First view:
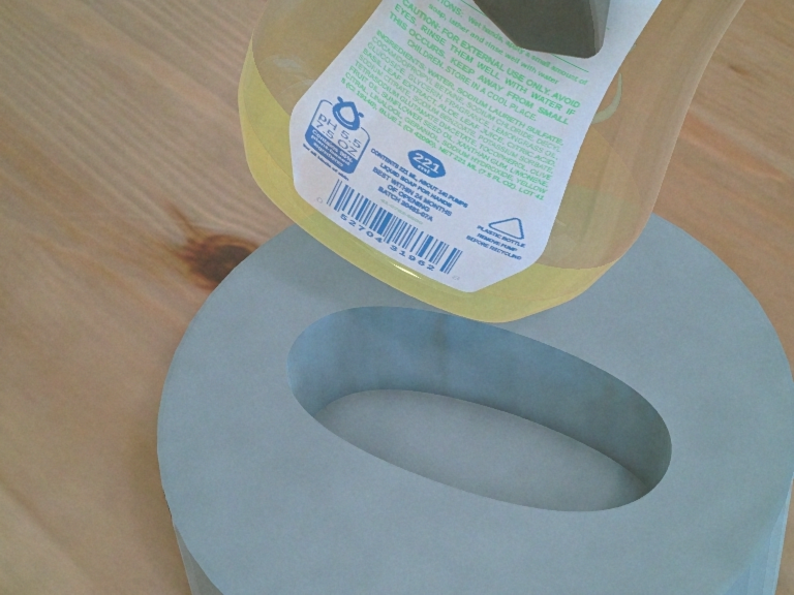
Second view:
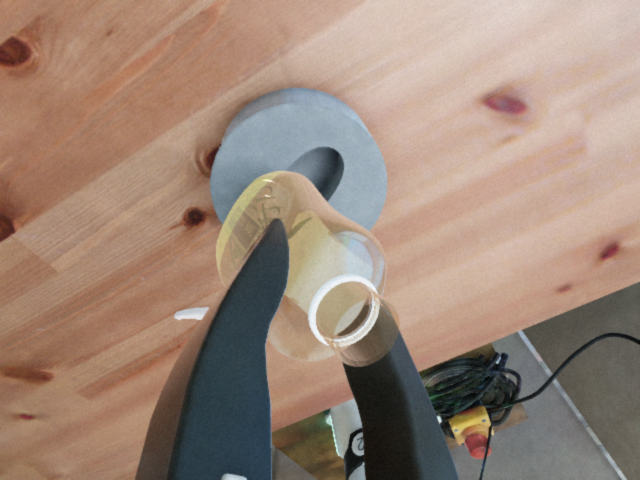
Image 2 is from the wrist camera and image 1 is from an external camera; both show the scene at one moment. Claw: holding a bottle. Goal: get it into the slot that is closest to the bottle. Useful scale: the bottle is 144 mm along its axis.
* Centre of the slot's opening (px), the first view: (474, 404)
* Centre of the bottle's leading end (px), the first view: (403, 202)
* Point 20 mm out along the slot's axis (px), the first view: (470, 338)
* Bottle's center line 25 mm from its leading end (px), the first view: (442, 137)
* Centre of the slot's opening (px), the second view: (300, 194)
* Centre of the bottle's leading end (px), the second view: (255, 223)
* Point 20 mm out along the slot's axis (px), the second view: (301, 208)
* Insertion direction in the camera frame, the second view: [-0.08, -0.55, 0.83]
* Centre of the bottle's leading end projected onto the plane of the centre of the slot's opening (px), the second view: (258, 202)
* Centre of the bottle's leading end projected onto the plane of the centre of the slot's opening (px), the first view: (412, 295)
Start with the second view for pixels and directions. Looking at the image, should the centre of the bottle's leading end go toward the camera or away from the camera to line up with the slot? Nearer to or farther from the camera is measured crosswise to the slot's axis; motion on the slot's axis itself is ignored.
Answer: Toward
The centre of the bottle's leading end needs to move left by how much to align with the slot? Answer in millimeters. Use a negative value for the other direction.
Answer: -29.2
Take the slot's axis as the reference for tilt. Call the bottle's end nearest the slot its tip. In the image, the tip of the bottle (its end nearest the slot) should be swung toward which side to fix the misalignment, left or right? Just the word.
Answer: right
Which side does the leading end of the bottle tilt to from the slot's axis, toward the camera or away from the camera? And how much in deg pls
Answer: 18.0° away
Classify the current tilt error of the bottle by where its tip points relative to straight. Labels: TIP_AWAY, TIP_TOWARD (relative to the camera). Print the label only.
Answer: TIP_AWAY
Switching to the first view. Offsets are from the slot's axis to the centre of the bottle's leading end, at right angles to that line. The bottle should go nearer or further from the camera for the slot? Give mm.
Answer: Nearer, 28.3 mm.
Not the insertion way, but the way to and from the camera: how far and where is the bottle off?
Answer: 28.3 mm too far from the camera
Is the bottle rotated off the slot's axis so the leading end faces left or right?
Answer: Left
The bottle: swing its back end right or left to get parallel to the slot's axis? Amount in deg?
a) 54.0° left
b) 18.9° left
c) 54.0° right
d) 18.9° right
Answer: b
